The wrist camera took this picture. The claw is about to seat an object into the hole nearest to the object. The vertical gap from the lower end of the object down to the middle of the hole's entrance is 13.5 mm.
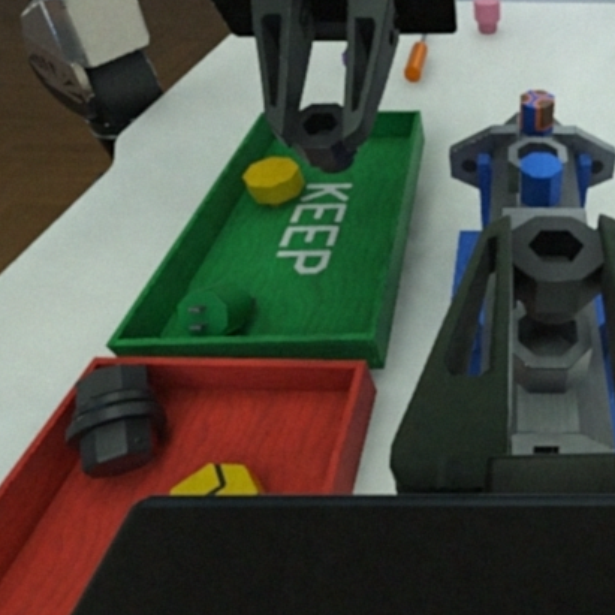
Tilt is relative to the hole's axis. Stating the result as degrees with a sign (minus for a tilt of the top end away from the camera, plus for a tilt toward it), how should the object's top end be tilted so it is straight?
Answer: +4°
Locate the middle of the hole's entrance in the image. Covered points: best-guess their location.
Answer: (547, 330)
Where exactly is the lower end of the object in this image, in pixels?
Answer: (551, 301)
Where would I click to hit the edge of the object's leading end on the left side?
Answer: (522, 299)
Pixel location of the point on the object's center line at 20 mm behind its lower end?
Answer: (555, 248)
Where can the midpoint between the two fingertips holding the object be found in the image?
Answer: (553, 232)
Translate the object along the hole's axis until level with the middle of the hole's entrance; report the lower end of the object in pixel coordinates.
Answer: (549, 330)
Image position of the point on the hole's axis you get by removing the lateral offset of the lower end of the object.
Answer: (550, 302)
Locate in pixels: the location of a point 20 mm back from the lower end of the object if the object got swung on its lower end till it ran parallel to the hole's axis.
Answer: (556, 252)
